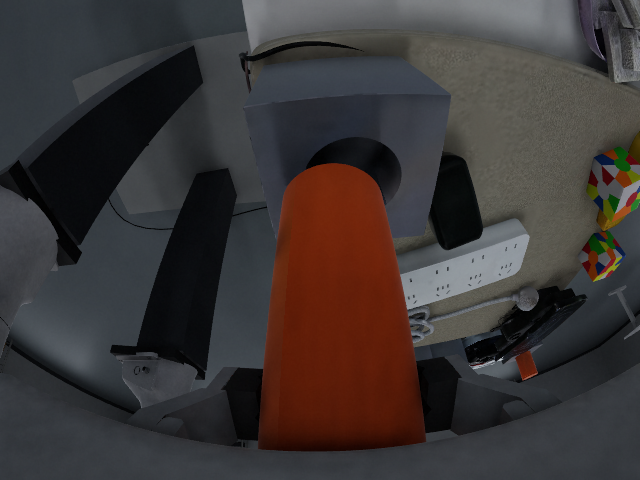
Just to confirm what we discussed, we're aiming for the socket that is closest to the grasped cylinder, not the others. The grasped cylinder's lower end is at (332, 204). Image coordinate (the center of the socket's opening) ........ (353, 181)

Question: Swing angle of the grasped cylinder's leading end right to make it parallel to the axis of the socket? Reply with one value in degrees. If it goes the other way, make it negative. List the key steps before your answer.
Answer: Leading end at (332, 204)
50 mm back along its center line: (337, 301)
If it were straight, that would be at (346, 299)
The difference has a component of 9.8 px left
At about 2.94 px/mm, that's 9.8 / 2.94 = 3.3 mm
Its back end leans asin(3.3 / 50) = 4° that way, so its leading end points right
Answer: -4
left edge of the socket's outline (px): (304, 191)
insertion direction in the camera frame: [-0.07, -0.72, 0.69]
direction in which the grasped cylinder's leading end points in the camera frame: [0.00, -0.74, 0.68]
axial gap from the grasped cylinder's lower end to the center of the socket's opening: 15.0 mm
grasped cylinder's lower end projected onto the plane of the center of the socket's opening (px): (329, 185)
